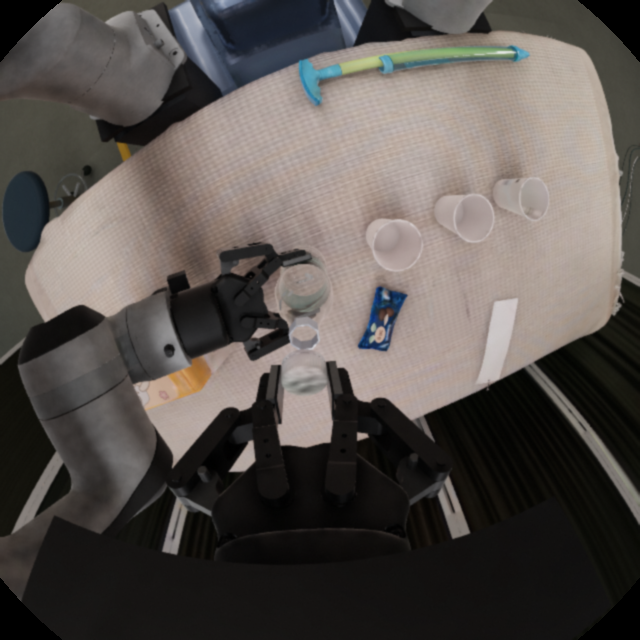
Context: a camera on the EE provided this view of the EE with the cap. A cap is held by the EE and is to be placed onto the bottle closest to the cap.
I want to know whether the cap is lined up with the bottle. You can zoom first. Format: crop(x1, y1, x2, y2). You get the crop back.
crop(270, 300, 370, 400)
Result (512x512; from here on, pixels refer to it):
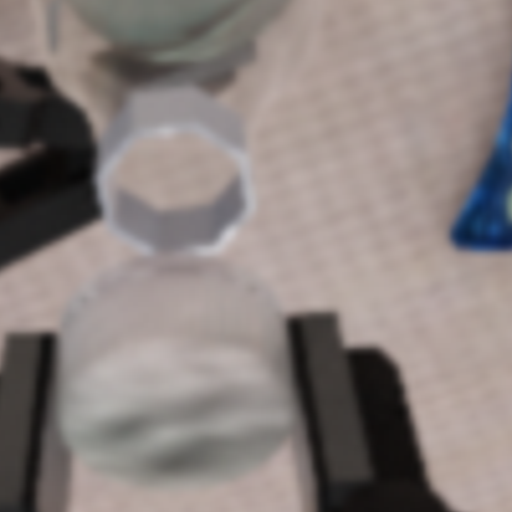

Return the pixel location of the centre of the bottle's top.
[175, 193]

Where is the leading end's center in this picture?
[173, 331]

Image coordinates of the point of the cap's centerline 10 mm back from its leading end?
[175, 386]

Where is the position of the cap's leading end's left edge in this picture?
[60, 332]

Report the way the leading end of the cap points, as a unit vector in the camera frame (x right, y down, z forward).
[-0.07, -0.63, 0.77]

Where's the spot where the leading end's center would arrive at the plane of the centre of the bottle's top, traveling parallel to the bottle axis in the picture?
[173, 196]

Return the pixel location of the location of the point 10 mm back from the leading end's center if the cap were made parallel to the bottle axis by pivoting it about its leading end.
[173, 375]

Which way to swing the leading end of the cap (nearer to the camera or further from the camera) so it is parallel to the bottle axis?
further

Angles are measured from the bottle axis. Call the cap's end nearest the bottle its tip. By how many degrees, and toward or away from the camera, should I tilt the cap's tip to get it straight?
12 degrees, away from the camera.
